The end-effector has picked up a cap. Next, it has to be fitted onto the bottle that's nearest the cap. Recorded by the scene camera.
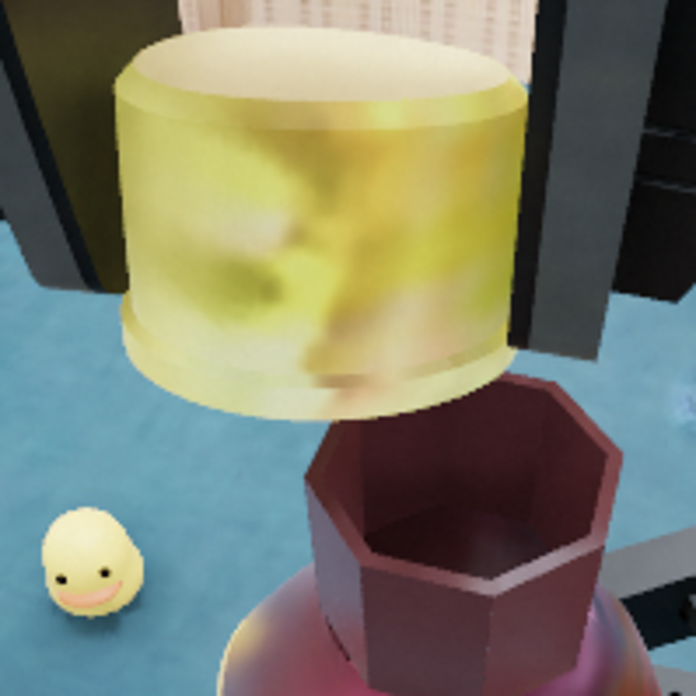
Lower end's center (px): (320, 326)
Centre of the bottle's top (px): (467, 464)
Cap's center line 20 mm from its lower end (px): (326, 92)
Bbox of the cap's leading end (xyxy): [124, 254, 516, 428]
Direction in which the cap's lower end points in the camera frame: [-0.10, 0.80, 0.59]
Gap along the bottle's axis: 9.2 mm
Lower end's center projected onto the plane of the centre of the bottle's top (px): (326, 406)
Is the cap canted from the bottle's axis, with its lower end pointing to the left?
Yes
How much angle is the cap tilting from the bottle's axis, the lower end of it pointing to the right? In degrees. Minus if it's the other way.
-3.0
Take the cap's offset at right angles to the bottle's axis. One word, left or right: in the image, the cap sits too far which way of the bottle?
left
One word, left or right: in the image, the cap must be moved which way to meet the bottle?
right
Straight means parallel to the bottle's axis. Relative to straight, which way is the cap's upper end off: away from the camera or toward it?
Its upper end is off away from the camera.
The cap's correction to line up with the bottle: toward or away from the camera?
Toward
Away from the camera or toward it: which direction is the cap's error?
Away from the camera.
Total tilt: 12.3 degrees
